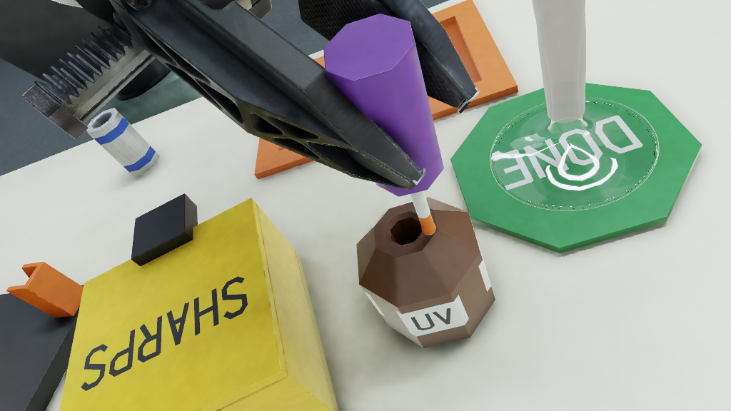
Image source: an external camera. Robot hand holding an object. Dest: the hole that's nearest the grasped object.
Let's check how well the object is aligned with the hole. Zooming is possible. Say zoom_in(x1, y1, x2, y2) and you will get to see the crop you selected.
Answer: zoom_in(340, 130, 490, 280)
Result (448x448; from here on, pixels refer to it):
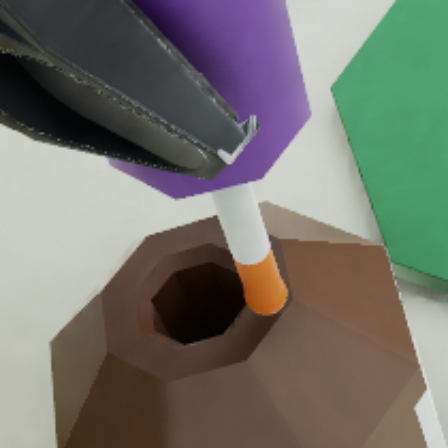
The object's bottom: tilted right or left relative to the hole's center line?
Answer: Left
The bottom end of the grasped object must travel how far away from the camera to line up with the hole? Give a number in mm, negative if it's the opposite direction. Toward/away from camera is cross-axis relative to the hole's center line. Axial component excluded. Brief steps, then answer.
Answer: Bottom at [269, 303], hole at [193, 295]
Gap along the axis ≈ 2.1 mm
Pushed straight in, it lands at [273, 314]
Its miss has a component of 51.2 px toward the camera
Scale that way ≈ 6.86 px/mm
Offset = 51.2 / 6.86 = 7.5 mm
Final answer: 7.5
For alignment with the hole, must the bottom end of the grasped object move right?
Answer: No
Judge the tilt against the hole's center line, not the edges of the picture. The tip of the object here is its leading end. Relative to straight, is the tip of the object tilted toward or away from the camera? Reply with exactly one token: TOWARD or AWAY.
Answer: AWAY
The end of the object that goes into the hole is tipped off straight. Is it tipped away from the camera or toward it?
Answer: away
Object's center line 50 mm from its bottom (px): [169, 6]
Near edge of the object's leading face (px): [276, 319]
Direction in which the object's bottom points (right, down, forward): [0.27, 0.52, 0.81]
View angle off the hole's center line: 41°
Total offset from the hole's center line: 10.4 mm
